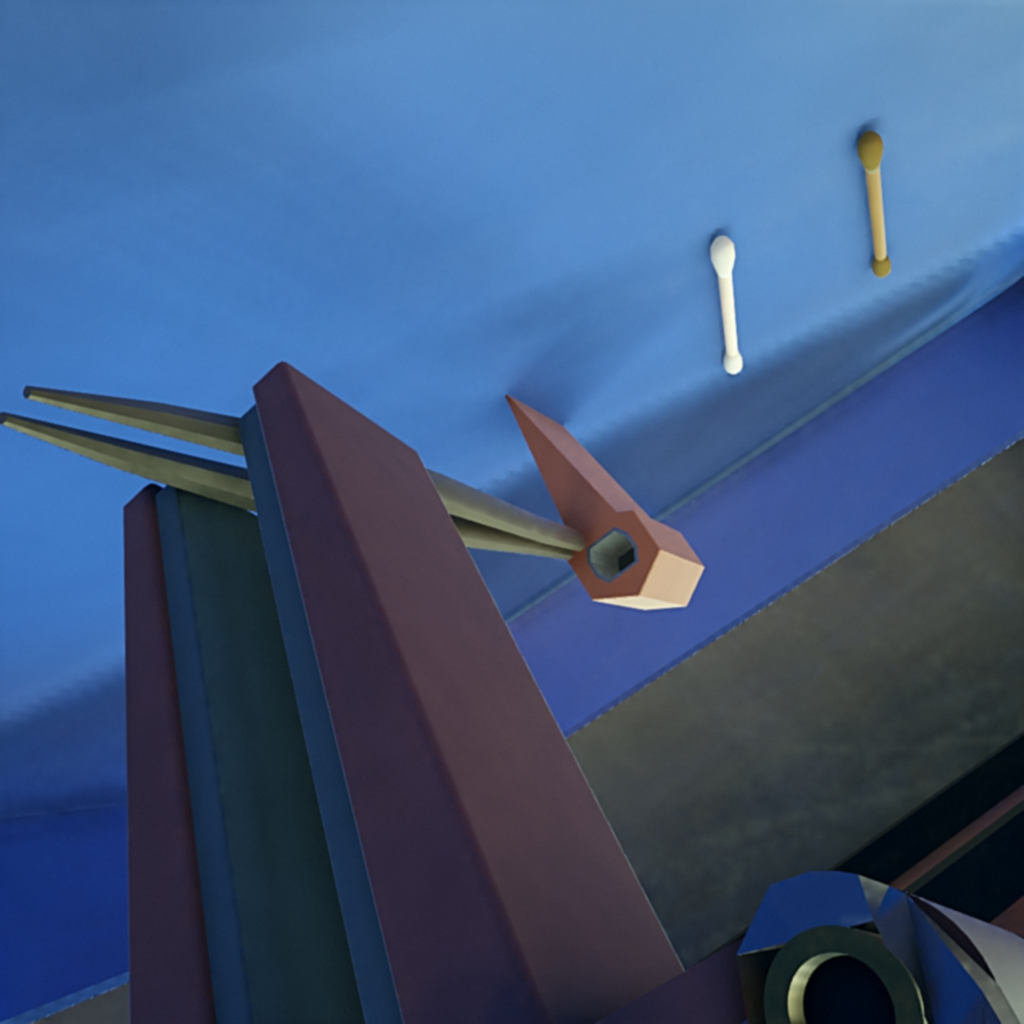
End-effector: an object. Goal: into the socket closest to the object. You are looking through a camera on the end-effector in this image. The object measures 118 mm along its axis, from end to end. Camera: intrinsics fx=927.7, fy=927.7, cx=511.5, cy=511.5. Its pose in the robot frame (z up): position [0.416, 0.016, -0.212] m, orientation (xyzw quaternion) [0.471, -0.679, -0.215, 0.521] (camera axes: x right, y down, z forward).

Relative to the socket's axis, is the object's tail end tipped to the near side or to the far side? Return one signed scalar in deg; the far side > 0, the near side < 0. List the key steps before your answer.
If it were straight, the object would be seen about 22° from end-on
It's seen about 22° from end-on
Its tail end leans 22 - 22 = 0°
Answer: 0

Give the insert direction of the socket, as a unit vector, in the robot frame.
[-0.88, -0.47, 0.00]

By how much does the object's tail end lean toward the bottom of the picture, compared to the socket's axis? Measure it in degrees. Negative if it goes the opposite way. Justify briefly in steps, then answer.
Leading end at [570, 543]
50 mm back along its center line: [443, 512]
If it were straight, that would be at [443, 503]
The difference has a component of 8.2 px toward the bottom of the picture
At about 6.97 px/mm, that's 8.2 / 6.97 = 1.2 mm
Its tail end leans asin(1.2 / 50) = 1° that way, so its leading end points toward the top of the picture
Answer: 1

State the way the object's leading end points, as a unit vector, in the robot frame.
[-0.87, -0.48, -0.02]

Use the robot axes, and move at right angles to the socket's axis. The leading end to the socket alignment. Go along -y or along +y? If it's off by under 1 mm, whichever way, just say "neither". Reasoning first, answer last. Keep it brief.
Move toward the bottom of the picture ≈ -0.4 mm, along [-0.38, 0.71, 0.60]
Move to the far side ≈ -8.2 mm, along [-0.28, 0.53, -0.80]
y: -0.4 × 0.71 + -8.2 × 0.53 = -4.6 mm
Answer: -y

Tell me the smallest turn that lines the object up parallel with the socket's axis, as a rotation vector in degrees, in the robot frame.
[-1, 1, -1]

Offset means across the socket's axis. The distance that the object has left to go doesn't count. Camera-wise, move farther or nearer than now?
Nearer

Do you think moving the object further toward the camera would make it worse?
No

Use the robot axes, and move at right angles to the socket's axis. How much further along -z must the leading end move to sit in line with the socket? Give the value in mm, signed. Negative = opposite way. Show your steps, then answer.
Move toward the bottom of the picture ≈ -0.4 mm, along [-0.38, 0.71, 0.60]
Move to the far side ≈ -8.2 mm, along [-0.28, 0.53, -0.80]
z: -0.4 × 0.6 + -8.2 × -0.8 = 6.3 mm
Answer: -6.3
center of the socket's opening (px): [612, 555]
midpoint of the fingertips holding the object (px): [282, 501]
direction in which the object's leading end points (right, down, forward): [0.42, 0.12, 0.90]
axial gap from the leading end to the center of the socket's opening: 1.6 mm
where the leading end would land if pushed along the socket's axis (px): [573, 544]
